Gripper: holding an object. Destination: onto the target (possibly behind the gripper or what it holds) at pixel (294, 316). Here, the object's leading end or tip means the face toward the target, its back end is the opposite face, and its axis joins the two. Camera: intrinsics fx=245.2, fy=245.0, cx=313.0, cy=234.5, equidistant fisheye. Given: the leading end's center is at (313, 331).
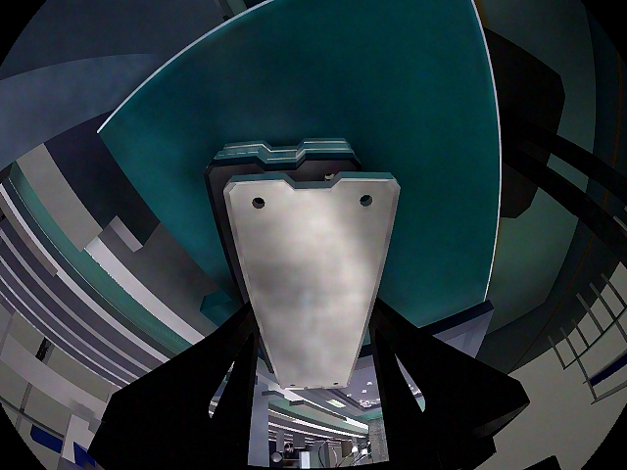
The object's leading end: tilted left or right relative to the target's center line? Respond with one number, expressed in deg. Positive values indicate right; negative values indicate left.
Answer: +1
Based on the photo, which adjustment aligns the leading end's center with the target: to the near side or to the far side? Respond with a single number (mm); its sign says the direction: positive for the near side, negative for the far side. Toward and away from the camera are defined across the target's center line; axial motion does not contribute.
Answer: +2
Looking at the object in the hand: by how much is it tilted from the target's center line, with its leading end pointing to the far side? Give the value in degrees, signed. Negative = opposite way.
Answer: +1
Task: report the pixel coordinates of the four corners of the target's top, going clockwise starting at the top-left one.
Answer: (201, 164), (363, 156), (335, 370), (269, 372)
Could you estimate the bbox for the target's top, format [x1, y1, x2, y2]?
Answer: [201, 156, 363, 372]
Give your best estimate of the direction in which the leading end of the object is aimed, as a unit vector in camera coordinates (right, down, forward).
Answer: [-0.04, -0.59, 0.81]
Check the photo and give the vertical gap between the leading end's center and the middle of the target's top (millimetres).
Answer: 9 mm
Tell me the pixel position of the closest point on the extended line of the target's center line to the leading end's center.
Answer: (295, 330)
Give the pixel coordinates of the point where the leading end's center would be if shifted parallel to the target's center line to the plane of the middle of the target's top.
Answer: (312, 318)
